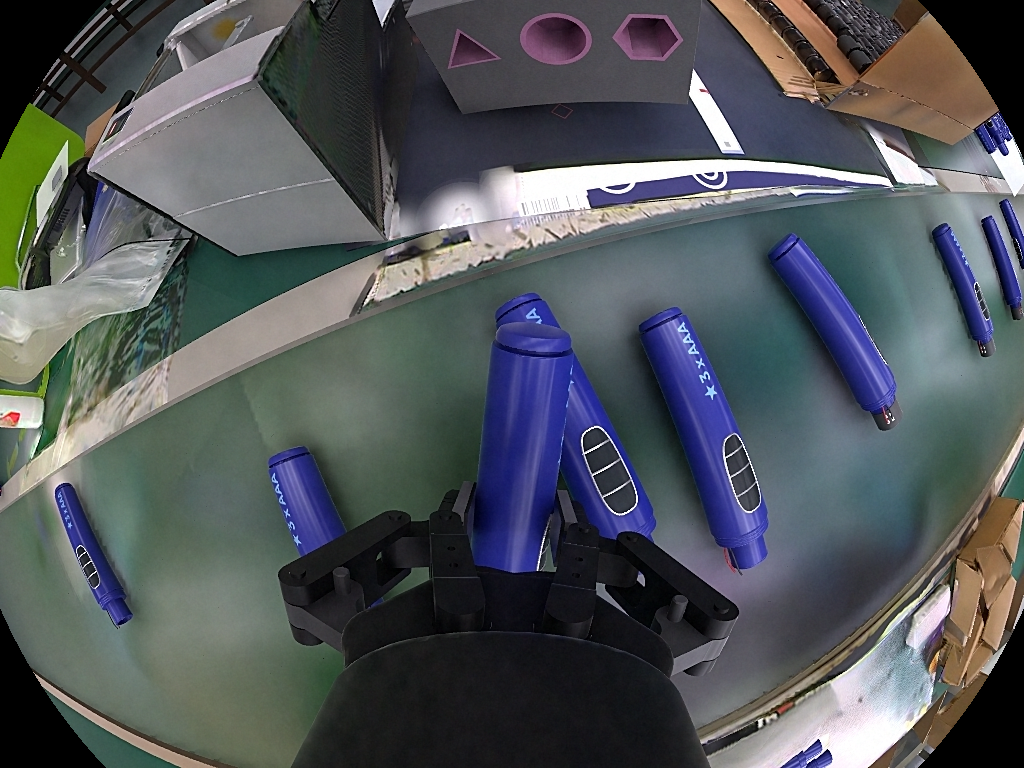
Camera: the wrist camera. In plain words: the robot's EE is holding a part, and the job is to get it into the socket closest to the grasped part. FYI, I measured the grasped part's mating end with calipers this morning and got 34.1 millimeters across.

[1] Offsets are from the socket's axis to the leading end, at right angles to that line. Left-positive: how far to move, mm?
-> -3.2 mm
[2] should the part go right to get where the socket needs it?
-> yes
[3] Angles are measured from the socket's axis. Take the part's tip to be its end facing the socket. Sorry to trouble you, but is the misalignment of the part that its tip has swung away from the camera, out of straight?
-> No
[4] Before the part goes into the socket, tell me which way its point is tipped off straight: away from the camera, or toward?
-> Toward
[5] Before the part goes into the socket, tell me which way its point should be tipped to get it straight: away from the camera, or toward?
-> Away
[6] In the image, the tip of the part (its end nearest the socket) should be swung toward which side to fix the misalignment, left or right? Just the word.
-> left
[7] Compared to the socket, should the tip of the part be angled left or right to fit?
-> Left.
